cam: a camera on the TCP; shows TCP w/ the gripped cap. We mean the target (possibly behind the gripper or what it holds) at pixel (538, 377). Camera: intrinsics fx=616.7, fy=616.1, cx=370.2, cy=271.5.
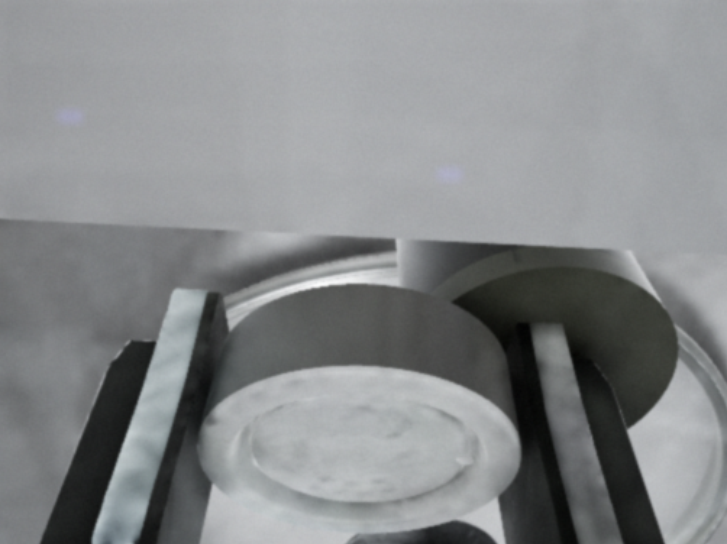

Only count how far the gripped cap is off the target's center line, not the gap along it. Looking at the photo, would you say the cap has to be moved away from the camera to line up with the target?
Yes
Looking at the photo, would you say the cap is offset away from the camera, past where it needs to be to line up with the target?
No
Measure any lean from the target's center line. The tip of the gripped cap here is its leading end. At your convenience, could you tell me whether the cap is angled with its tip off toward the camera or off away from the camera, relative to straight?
Toward
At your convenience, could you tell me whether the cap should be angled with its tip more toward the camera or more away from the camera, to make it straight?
Away
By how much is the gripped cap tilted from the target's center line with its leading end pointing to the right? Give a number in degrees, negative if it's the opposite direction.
3
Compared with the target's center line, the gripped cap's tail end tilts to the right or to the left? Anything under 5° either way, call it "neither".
neither
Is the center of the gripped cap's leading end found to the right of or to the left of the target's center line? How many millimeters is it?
Left, 25 mm
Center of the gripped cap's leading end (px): x=362, y=383
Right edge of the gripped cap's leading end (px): x=508, y=368
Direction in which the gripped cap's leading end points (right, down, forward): [0.01, -0.70, 0.71]
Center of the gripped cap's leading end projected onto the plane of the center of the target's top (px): x=362, y=362
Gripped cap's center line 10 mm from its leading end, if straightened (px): x=362, y=440
